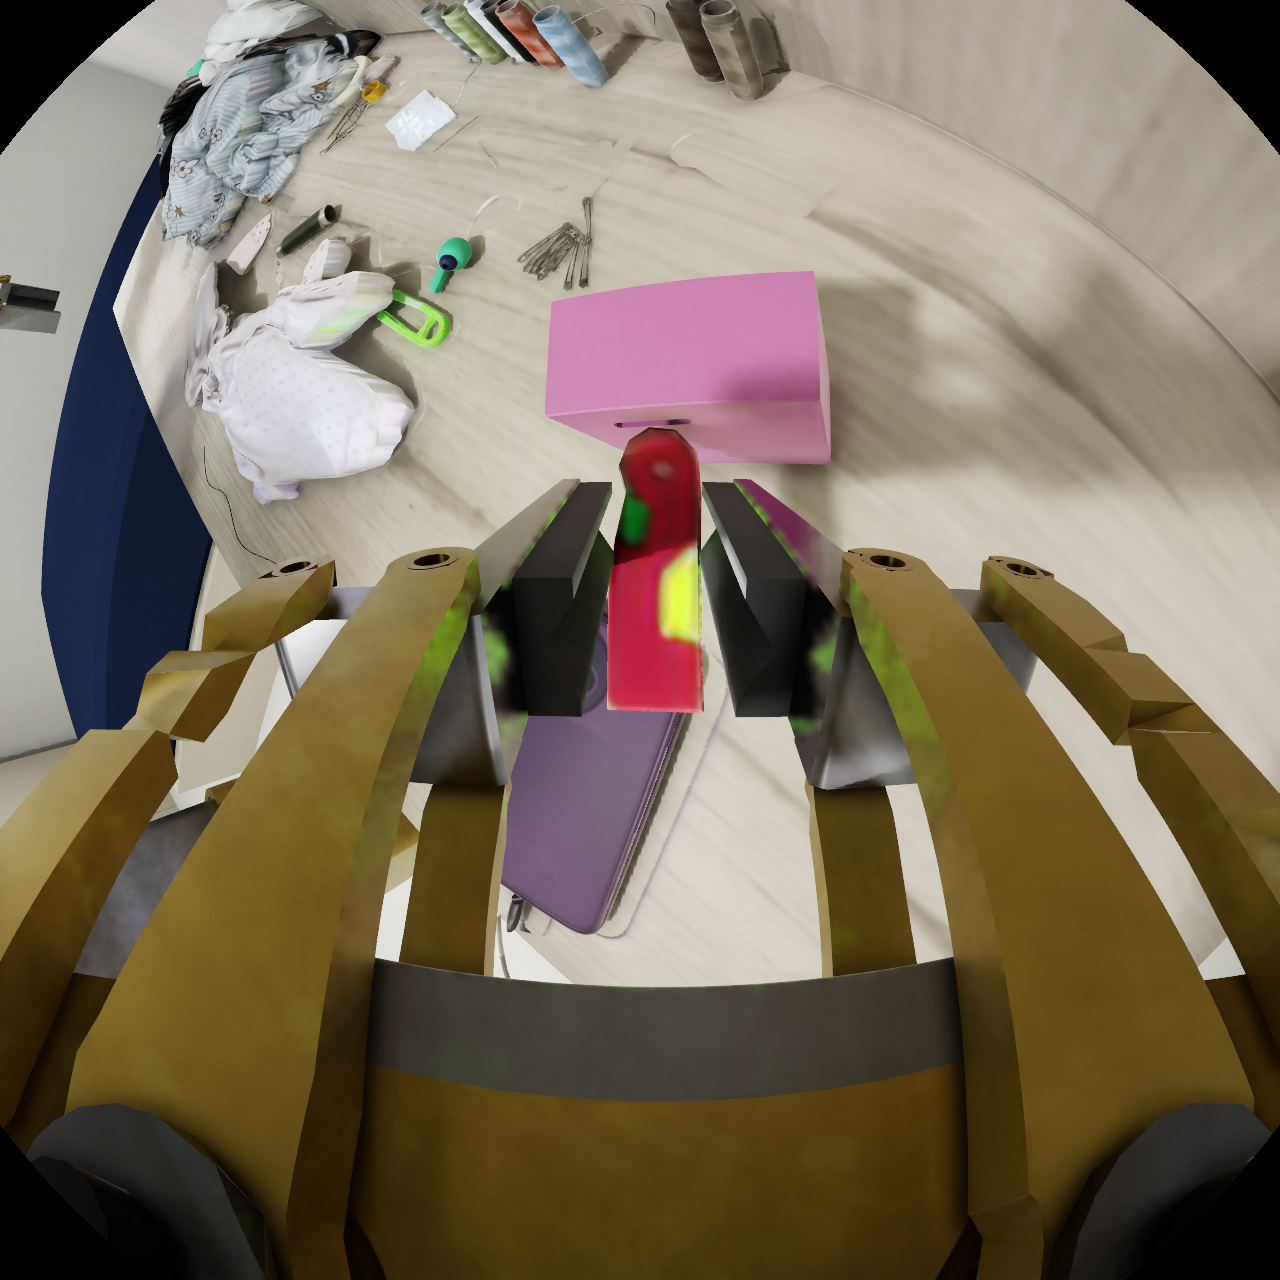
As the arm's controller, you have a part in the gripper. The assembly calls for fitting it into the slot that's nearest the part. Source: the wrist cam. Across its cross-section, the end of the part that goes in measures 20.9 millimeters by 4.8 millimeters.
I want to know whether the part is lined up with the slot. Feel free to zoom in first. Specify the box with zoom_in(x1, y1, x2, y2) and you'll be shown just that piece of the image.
zoom_in(500, 350, 850, 700)
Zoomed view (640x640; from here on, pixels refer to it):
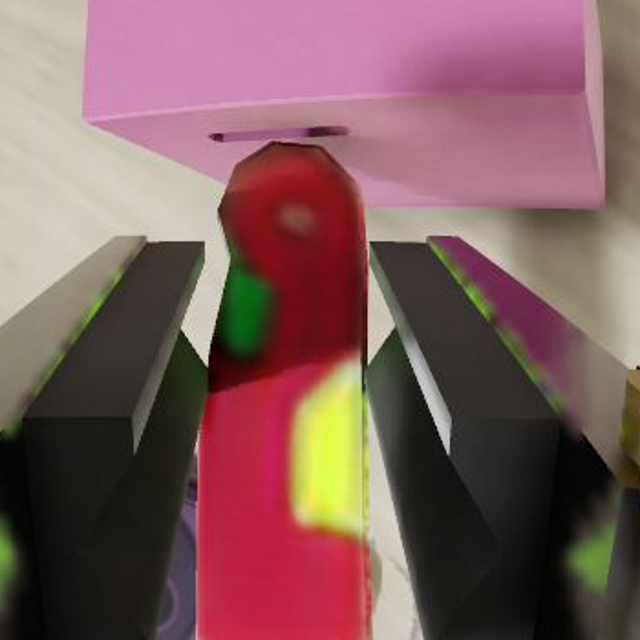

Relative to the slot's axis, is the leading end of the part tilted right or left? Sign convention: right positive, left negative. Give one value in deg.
-1

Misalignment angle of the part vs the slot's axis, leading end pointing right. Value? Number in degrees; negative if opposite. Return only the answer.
-1

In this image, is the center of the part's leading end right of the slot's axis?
yes

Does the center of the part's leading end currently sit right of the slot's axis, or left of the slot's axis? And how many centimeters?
right, 0.19 cm
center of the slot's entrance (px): [278, 134]

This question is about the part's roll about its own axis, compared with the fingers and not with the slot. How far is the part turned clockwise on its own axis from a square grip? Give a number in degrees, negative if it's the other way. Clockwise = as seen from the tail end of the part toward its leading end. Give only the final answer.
-1

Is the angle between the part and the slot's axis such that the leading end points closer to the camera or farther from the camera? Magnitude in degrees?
farther, 8°

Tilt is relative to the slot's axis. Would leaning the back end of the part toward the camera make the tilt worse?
Yes

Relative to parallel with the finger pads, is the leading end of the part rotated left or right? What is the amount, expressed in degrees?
0°
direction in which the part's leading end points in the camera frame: [0.01, -1.00, -0.01]
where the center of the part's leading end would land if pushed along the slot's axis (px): [292, 127]
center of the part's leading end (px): [291, 144]
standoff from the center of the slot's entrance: 0.25 cm

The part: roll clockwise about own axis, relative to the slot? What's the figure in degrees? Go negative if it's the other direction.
18

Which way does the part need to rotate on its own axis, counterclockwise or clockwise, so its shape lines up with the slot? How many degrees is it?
counterclockwise, 18°

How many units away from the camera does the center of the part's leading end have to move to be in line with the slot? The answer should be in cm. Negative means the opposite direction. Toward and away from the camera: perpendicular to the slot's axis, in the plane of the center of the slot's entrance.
0.42

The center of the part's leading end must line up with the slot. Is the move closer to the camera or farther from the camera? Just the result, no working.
farther
